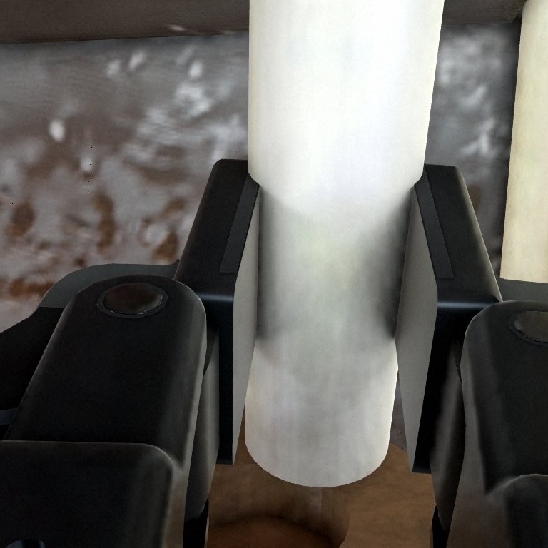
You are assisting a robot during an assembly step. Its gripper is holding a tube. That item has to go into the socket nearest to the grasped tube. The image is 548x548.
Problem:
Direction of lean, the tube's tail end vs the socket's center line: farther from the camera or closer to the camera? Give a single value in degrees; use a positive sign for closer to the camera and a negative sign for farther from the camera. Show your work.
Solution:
If it were straight, the tube would be seen about 57° from end-on
It's seen about 50° from end-on
Its tail end leans 57 - 50 = 7° closer to the camera, so its leading end points farther from the camera
Answer: 7

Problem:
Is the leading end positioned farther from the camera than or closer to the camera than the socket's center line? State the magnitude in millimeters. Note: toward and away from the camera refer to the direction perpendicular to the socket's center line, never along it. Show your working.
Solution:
Leading end at (316, 438), socket at (263, 513)
Gap along the axis ≈ 12.7 mm
Pushed straight in, it lands at (312, 505)
Its miss has a component of 10.3 px farther from the camera
Scale that way ≈ 4.04 px/mm
Offset = 10.3 / 4.04 = 2.5 mm
Answer: 2.5 mm farther
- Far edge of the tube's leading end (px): (316, 394)
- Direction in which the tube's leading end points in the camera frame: [-0.03, 0.88, 0.47]
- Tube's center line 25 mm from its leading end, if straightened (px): (324, 289)
